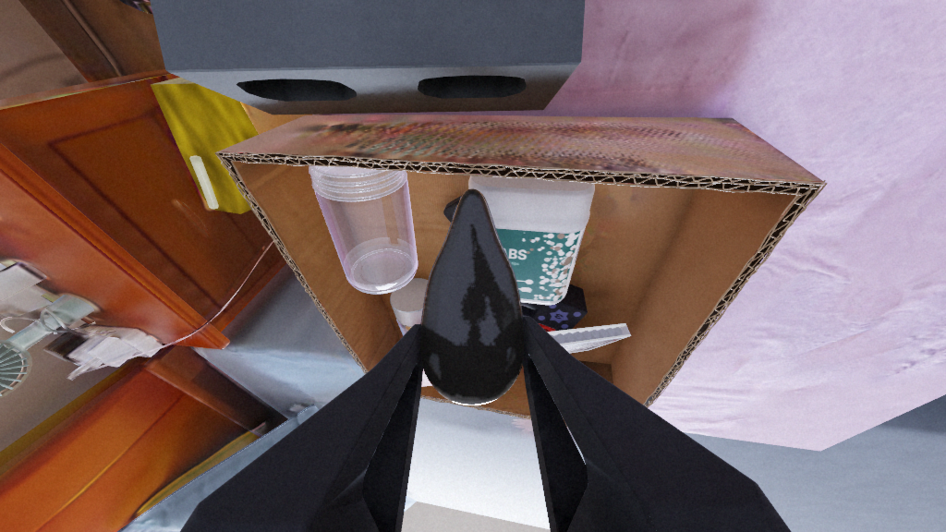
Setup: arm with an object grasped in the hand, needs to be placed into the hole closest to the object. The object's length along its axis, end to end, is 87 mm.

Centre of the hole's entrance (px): (471, 87)
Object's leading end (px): (472, 189)
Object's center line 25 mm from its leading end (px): (472, 248)
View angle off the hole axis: 72 deg
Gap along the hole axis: 37.2 mm
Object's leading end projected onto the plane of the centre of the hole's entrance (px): (471, 91)
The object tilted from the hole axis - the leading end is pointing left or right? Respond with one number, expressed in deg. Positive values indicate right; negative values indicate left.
1
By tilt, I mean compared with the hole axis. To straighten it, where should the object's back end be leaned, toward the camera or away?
It should be leaned away from the camera.
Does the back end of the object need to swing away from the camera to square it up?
Yes
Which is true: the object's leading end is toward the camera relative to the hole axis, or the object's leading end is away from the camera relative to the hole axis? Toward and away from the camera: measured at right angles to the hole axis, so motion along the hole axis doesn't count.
Away
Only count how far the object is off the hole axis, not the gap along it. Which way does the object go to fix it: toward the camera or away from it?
Toward the camera, 3.6 mm.
